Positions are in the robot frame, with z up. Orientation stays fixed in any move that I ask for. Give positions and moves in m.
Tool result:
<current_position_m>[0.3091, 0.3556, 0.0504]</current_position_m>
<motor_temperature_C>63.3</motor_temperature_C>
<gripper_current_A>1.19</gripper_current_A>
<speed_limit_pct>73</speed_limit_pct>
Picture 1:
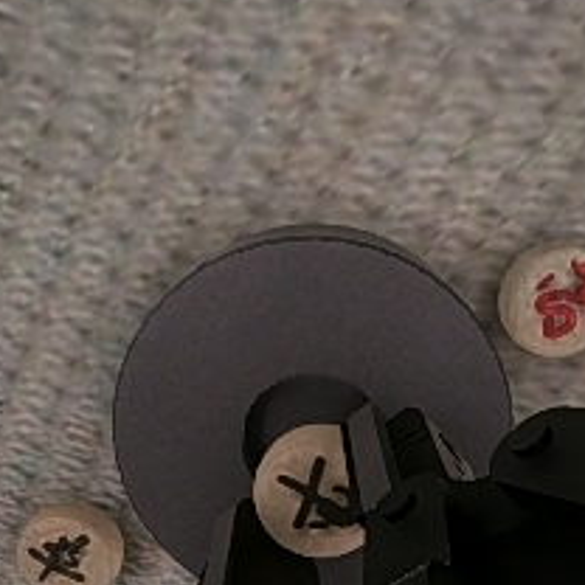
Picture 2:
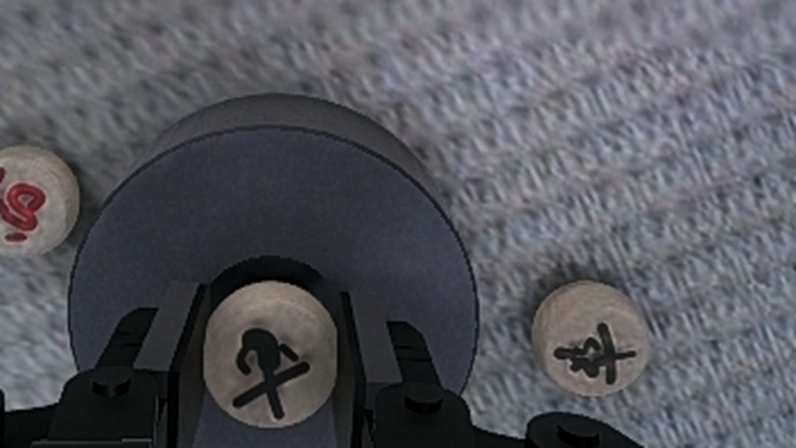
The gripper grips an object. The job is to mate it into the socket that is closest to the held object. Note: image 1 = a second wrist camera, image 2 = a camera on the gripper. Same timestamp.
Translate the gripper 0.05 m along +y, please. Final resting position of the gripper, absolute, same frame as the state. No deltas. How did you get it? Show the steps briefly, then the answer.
Now at [0.3091, 0.3556, 0.0504]
Move by [0.0000, 0.0500, 0.0000]
x: 0.3091 + 0.0000 = 0.3091
y: 0.3556 + 0.0500 = 0.4056
z: 0.0504 + 0.0000 = 0.0504
=> [0.3091, 0.4056, 0.0504]
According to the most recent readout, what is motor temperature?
63.3 C
